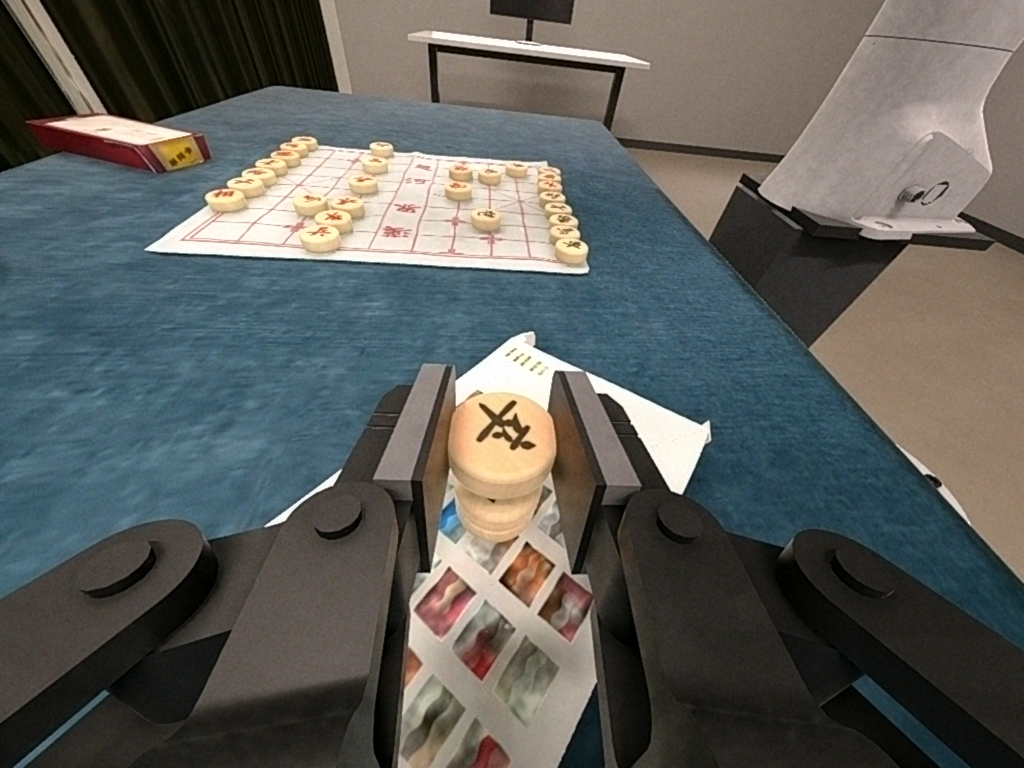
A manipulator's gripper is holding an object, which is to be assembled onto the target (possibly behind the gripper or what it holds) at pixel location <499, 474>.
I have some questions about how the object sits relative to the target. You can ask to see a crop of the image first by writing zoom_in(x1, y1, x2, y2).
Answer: zoom_in(380, 360, 620, 600)
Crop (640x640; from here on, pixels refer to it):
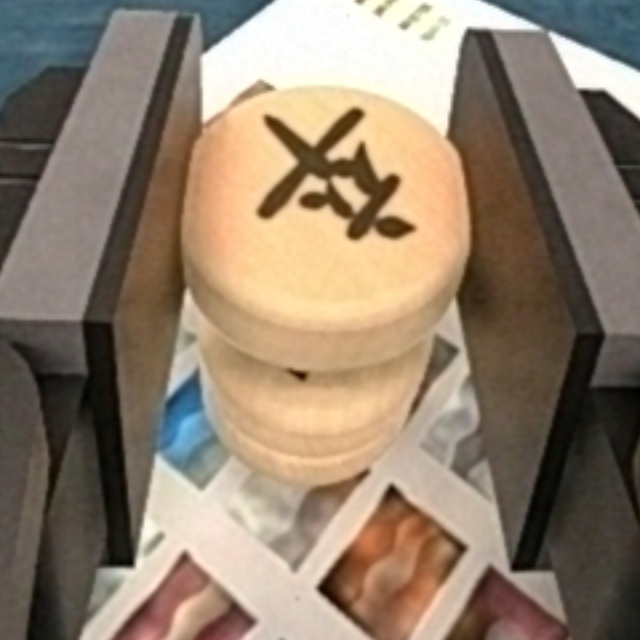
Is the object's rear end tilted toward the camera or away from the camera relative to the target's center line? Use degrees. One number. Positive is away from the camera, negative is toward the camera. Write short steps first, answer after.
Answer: If it were straight, the object would be seen about 31° from end-on
It's seen about 35° from end-on
Its rear end leans 35 - 31 = 4° away from the camera, so its bottom points toward the camera
So: +4
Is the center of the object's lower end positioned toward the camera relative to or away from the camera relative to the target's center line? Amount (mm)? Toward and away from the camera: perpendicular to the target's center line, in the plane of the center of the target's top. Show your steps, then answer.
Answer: Bottom at (321, 249), target at (317, 305)
Gap along the axis ≈ 15.8 mm
Pushed straight on, it lands at (312, 329)
Its miss has a component of 24.6 px toward the camera
Scale that way ≈ 8.79 px/mm
Offset = 24.6 / 8.79 = 2.8 mm
So: toward, 2.8 mm
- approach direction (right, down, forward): [-0.09, 0.68, 0.73]
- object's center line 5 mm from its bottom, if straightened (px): (325, 219)
